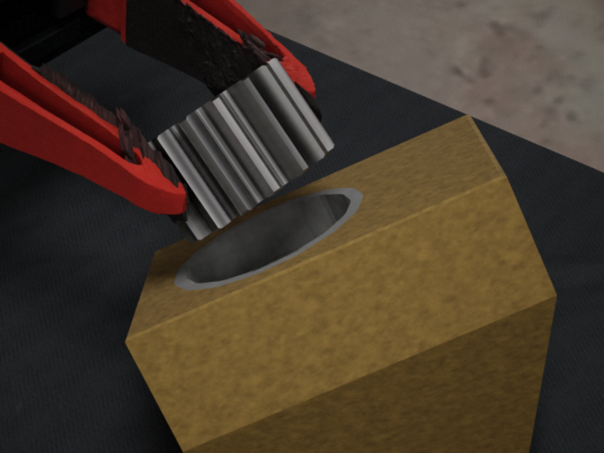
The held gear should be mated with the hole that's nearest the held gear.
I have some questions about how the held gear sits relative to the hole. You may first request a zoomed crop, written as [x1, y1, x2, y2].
[170, 0, 500, 330]
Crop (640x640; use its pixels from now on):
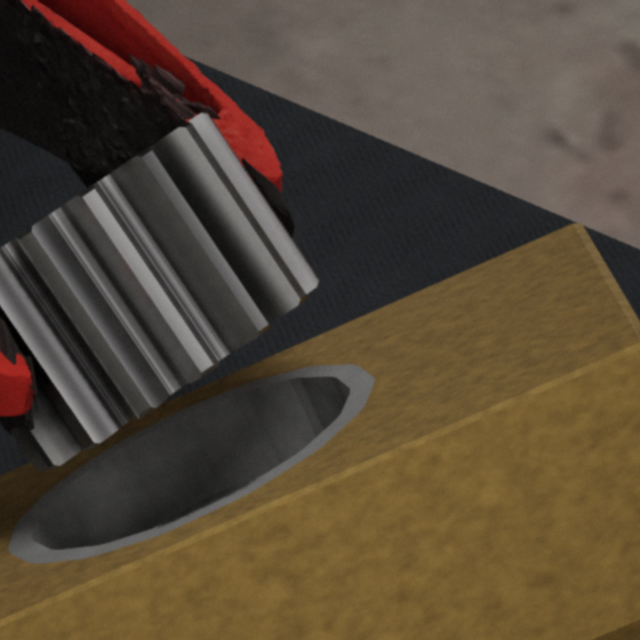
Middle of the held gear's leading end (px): (179,377)
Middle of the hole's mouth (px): (189,460)
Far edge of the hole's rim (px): (172,421)
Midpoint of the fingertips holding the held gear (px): (177,314)
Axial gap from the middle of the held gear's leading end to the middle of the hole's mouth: 10.7 mm
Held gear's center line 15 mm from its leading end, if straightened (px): (128,270)
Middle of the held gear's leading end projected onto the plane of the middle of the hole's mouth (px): (215,451)

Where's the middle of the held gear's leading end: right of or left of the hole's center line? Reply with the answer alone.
Right

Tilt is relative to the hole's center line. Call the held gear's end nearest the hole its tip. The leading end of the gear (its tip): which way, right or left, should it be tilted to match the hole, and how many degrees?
Left, 8°

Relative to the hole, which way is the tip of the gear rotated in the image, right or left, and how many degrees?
Right, 8 degrees

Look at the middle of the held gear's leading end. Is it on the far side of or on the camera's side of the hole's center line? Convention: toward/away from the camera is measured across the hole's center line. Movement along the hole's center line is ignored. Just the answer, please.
Camera's side

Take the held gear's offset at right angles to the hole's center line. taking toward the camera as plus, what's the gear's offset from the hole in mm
+1.9 mm

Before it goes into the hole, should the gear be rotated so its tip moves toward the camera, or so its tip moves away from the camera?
It should be rotated so its tip moves away from the camera.

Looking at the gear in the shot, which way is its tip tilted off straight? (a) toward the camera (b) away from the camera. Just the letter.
a
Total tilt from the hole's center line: 13 deg
